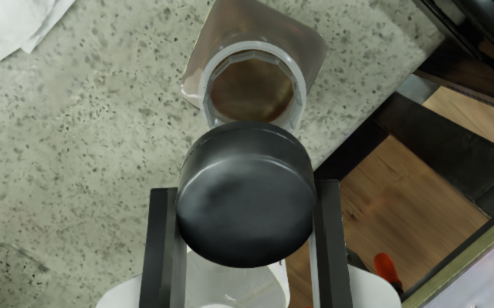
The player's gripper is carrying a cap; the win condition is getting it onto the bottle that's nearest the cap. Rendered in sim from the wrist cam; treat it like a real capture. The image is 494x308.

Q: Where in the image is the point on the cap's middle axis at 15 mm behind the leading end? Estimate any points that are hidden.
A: (245,209)
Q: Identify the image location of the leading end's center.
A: (246,177)
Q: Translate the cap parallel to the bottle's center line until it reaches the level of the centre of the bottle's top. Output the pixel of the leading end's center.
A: (247,153)
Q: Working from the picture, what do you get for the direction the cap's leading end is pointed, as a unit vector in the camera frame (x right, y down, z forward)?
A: [0.01, -0.52, 0.85]
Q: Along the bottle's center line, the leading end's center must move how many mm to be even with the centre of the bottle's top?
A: Can't tell exactly from nearly end-on: roughly 16 to 33 mm. A side view would settle it.
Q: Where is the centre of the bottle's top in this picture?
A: (252,104)
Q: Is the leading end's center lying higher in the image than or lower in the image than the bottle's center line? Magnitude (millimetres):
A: Lower, 16.7 mm
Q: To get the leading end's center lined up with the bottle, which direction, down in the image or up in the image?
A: Up
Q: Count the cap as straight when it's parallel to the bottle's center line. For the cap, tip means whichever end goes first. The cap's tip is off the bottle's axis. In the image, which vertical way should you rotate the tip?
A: Down
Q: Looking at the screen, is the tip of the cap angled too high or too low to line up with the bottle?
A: Too high
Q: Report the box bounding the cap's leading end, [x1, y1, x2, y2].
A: [180, 119, 312, 228]
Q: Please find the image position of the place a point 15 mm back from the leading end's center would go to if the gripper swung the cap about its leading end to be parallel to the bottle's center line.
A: (245,196)
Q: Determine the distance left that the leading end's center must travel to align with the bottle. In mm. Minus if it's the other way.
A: -1.9
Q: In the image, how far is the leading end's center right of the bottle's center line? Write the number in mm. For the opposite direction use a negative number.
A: -1.9
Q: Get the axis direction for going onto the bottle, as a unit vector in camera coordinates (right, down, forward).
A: [0.01, -0.28, 0.96]
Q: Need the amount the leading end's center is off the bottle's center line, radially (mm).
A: 16.8 mm
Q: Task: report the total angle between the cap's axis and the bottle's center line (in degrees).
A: 14.9 degrees
